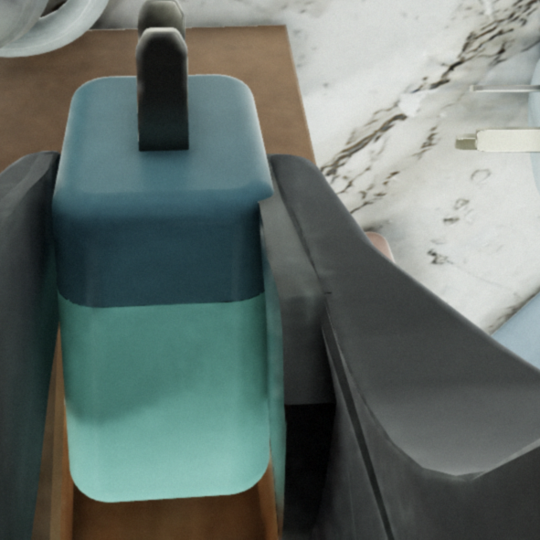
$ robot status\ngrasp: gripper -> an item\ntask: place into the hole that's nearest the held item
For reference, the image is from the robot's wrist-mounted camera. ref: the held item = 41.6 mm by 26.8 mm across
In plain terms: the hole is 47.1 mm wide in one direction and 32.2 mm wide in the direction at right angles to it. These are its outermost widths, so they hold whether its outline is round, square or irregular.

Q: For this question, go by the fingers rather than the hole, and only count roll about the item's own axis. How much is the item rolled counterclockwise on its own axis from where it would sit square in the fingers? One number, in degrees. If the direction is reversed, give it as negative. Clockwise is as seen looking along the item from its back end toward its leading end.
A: 4
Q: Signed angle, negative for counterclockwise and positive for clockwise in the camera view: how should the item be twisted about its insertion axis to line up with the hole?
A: -2°
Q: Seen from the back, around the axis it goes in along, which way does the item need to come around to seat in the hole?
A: Counterclockwise
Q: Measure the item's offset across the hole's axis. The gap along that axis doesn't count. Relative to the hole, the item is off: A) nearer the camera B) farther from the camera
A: A
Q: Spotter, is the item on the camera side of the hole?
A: Yes
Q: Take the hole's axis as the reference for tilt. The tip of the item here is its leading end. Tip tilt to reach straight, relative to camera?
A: 18° away from the camera.
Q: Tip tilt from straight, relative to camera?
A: 18° toward the camera.
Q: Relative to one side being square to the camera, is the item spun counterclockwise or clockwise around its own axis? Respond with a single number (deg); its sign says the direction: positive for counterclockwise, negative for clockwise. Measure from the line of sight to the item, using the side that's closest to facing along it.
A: 0
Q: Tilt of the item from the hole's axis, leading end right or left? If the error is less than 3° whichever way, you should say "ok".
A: ok
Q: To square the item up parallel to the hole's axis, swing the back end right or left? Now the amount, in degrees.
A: right, 1°
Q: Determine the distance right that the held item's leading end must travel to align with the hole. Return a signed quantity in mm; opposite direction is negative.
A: -1
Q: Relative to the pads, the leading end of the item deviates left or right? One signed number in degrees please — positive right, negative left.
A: -1
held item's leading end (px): (169,405)
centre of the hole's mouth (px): (166,426)
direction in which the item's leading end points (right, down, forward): [-0.02, 0.93, 0.37]
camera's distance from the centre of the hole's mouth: 17.6 cm
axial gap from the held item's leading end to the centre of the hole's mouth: 12 mm
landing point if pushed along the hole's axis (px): (170,448)
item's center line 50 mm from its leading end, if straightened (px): (168,170)
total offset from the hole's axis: 4 mm
